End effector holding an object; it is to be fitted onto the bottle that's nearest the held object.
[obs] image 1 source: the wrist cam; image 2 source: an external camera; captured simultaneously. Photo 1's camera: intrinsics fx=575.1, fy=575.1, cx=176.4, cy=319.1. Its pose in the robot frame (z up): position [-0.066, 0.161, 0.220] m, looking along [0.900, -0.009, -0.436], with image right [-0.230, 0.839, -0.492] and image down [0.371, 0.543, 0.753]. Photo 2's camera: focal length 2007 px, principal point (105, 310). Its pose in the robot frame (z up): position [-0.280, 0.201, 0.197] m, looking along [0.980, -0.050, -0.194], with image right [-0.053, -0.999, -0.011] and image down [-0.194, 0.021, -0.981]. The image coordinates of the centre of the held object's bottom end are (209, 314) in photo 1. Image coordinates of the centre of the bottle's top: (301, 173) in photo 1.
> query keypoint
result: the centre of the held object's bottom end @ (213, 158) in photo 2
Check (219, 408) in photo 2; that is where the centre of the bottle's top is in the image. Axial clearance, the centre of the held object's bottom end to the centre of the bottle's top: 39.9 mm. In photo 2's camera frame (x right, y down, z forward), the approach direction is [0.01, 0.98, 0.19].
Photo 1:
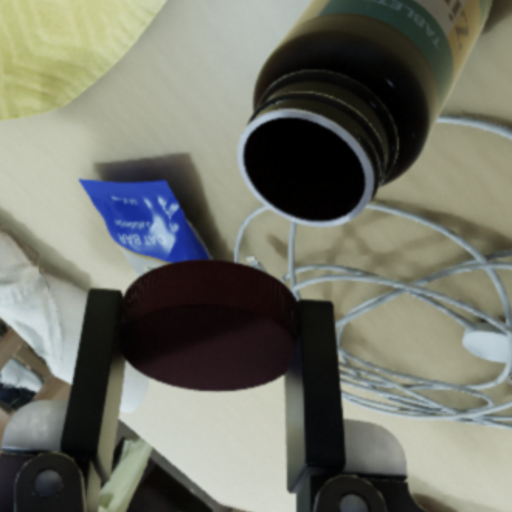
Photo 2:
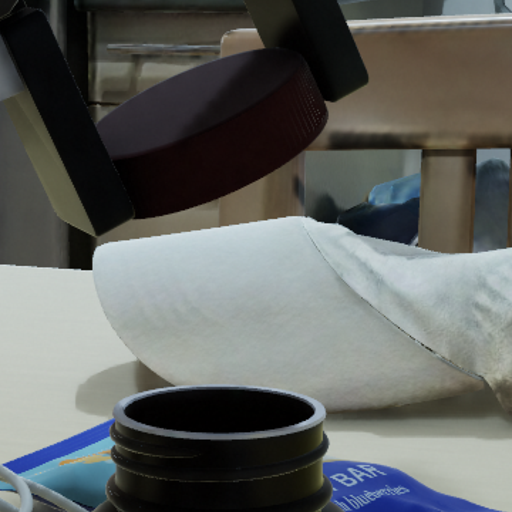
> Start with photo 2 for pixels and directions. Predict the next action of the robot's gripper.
Swing the object's rear end 22° to the right and 12° away from the viewer, pivoting on its leading end. Move the object 12.3 mm toward the viewer. Then push it straight on.
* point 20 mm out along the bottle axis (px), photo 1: (266, 229)
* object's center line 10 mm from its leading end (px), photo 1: (207, 351)
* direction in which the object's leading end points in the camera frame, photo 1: [0.08, -0.84, 0.53]
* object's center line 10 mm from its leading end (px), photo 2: (190, 105)
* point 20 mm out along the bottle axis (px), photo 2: (219, 289)
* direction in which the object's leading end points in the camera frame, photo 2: [0.40, 0.85, 0.34]
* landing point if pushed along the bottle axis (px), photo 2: (213, 391)
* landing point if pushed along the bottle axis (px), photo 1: (280, 200)
